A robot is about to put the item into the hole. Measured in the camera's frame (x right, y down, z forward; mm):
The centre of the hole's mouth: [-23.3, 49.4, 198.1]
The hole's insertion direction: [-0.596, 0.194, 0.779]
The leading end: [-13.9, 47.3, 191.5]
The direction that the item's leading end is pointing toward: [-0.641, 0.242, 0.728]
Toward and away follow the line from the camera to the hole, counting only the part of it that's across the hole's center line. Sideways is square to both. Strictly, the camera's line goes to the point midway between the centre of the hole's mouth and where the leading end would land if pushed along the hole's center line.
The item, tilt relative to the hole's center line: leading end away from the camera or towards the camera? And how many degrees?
3° towards

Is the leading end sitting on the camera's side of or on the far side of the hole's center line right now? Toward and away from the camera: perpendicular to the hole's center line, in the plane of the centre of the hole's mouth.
far side

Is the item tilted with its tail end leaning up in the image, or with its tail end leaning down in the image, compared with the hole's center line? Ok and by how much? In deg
3° up
